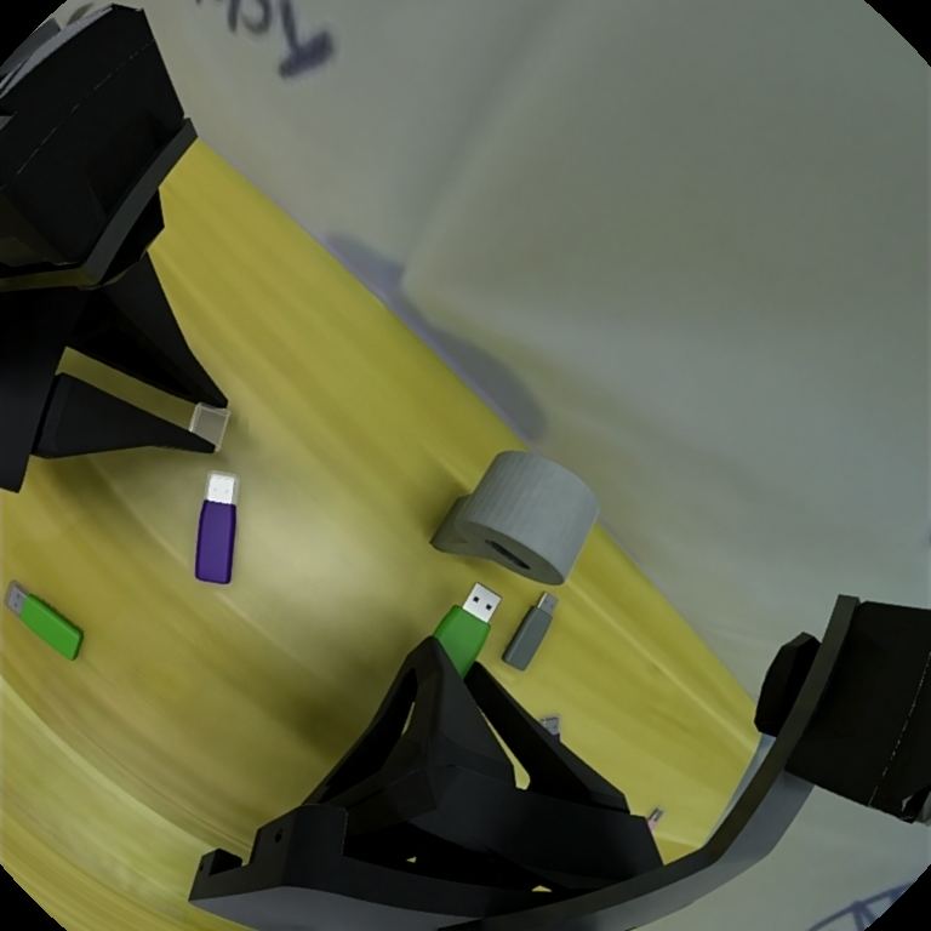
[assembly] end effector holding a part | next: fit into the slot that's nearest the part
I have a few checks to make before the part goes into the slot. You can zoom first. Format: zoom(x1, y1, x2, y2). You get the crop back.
zoom(390, 520, 570, 700)
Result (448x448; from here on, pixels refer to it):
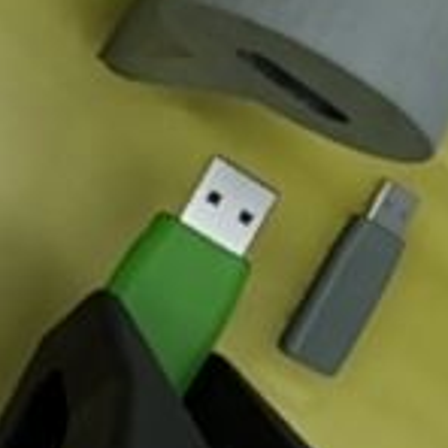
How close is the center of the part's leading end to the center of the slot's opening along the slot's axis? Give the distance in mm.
14.3 mm
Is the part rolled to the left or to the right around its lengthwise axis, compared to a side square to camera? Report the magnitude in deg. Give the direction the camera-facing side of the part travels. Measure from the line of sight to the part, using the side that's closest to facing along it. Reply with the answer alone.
Right, 18°
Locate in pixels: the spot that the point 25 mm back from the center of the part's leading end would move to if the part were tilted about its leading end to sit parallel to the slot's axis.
(160, 314)
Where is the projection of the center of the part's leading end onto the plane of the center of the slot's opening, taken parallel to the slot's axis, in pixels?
(290, 93)
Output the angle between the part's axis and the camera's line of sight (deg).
81°
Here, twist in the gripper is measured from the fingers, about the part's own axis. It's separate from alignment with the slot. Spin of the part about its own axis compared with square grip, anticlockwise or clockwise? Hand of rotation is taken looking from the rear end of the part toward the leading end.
Anticlockwise
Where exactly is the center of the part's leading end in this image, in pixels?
(244, 173)
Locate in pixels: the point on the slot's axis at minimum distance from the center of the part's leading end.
(246, 169)
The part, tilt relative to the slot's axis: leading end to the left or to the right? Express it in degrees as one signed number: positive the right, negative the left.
0
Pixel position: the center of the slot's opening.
(293, 87)
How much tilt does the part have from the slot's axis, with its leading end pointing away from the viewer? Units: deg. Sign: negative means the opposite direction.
1
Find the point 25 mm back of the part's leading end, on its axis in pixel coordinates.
(160, 314)
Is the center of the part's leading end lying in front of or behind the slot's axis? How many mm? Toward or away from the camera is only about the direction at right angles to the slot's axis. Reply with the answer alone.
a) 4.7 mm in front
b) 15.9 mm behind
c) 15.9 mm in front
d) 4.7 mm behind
d
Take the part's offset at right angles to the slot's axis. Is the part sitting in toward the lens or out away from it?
out
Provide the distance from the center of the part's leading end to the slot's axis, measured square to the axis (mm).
4.7 mm
